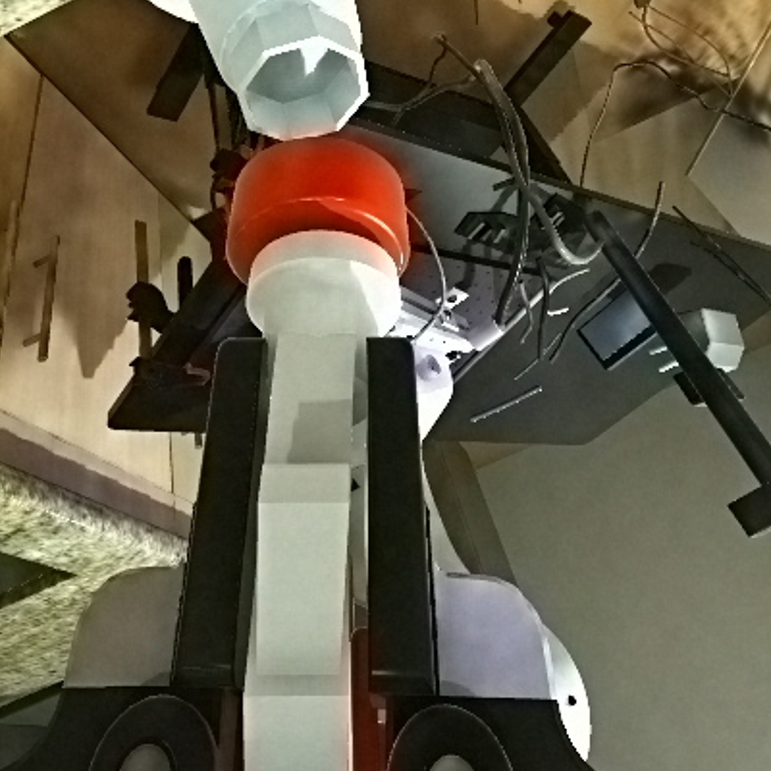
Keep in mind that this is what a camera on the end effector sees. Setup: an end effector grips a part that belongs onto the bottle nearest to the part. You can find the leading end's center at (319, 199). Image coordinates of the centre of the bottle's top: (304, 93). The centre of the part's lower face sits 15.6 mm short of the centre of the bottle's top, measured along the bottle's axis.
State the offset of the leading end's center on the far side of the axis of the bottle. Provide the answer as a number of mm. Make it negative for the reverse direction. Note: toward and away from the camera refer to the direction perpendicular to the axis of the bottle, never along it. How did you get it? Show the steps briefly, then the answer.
Leading end at (319, 199), bottle at (304, 93)
Gap along the axis ≈ 15.6 mm
Pushed straight on, it lands at (302, 144)
Its miss has a component of 48.2 px to the far side
Scale that way ≈ 3.51 px/mm
Offset = 48.2 / 3.51 = 13.7 mm
Final answer: +13.7
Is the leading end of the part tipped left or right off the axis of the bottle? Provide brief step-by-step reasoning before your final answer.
Leading end at (319, 199)
50 mm back along its center line: (310, 478)
If it were straight, that would be at (399, 471)
The difference has a component of 85.7 px left
At about 7.37 px/mm, that's 85.7 / 7.37 = 11.6 mm
Its rear end leans asin(11.6 / 50) = 13° that way, so its leading end points right
Final answer: right
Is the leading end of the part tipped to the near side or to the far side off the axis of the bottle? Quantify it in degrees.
4° to the far side
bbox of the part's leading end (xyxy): [234, 136, 403, 252]
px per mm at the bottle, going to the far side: 3.7
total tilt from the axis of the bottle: 14°
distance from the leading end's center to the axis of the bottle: 14.1 mm
